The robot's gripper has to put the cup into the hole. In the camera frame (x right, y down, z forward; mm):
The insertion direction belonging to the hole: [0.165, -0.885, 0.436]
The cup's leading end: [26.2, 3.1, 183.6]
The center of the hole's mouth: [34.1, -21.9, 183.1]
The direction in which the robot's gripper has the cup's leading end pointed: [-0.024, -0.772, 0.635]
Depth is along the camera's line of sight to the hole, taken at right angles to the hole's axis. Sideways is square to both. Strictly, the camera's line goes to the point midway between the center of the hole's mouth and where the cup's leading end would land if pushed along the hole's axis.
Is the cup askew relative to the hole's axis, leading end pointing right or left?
Left
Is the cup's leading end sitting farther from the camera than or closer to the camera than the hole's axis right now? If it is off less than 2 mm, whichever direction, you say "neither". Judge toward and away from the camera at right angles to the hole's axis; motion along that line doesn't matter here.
Farther
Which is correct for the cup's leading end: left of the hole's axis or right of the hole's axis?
Left
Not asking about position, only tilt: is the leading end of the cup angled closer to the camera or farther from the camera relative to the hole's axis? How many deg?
12° farther
